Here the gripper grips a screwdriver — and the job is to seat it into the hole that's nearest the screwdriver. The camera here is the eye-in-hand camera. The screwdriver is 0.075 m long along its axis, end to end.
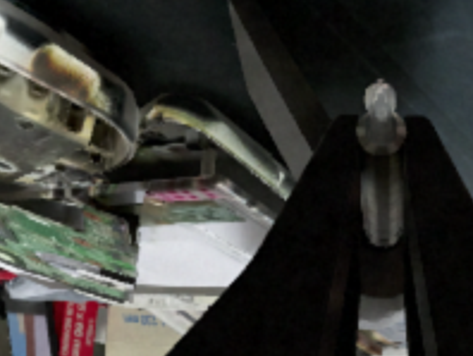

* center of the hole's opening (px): (380, 228)
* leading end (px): (383, 229)
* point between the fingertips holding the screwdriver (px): (381, 146)
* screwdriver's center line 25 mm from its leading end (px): (382, 201)
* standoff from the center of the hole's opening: 0.4 mm
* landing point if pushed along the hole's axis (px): (383, 229)
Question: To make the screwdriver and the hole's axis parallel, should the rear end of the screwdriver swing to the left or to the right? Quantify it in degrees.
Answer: 3.1° right
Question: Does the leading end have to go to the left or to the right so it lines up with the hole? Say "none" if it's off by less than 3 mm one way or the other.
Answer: none
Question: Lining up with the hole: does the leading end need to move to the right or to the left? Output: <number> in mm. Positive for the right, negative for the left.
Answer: -0.7
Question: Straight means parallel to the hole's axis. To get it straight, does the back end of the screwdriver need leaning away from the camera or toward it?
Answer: Away from the camera
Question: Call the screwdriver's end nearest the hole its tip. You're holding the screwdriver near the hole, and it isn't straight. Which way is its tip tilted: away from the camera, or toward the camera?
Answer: away
